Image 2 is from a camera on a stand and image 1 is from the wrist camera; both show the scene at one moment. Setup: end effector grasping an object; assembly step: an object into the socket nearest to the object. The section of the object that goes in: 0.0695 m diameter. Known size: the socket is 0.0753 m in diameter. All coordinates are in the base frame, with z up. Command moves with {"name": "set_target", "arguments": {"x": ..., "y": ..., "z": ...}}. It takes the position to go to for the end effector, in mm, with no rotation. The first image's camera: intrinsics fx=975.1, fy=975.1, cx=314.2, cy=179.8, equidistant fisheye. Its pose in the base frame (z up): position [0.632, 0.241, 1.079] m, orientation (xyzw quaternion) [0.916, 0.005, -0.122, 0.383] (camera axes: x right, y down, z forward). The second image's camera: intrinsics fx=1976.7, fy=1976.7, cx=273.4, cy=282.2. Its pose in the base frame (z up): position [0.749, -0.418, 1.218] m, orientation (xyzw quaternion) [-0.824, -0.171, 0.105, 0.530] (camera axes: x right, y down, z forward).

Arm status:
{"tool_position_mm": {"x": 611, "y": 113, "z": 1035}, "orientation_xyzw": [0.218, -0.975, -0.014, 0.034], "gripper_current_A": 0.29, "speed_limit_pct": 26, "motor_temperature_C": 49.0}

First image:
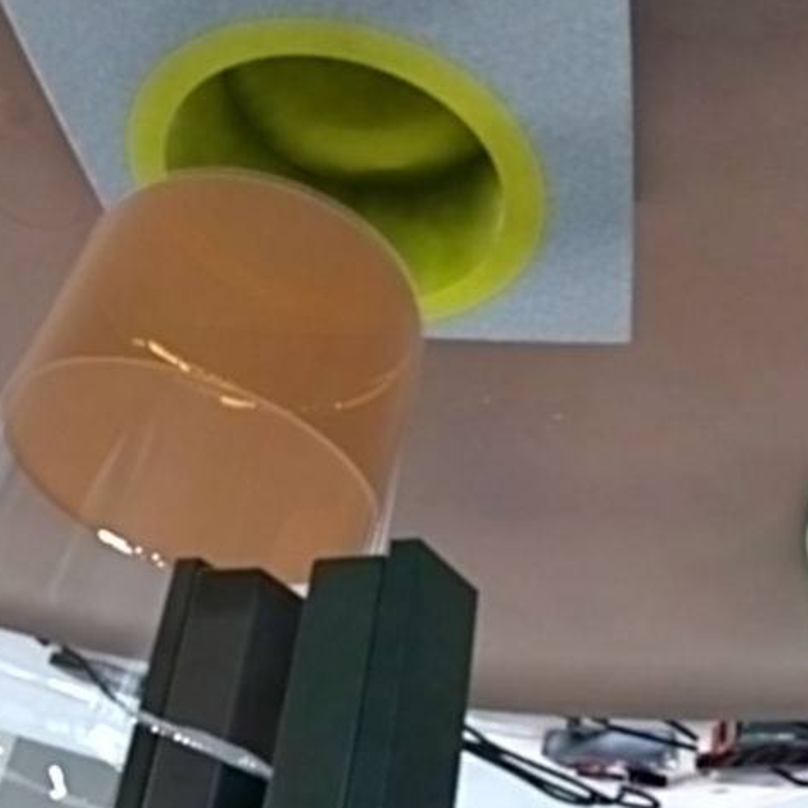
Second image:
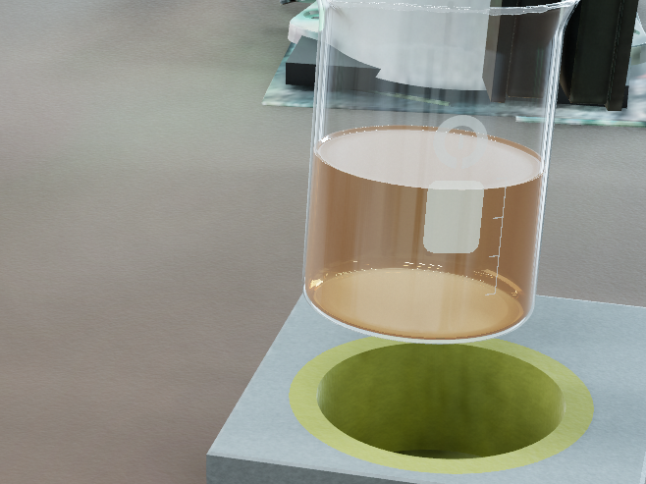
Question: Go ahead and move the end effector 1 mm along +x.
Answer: {"name": "set_target", "arguments": {"x": 612, "y": 113, "z": 1035}}
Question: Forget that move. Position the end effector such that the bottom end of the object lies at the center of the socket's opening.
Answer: {"name": "set_target", "arguments": {"x": 620, "y": 113, "z": 1006}}
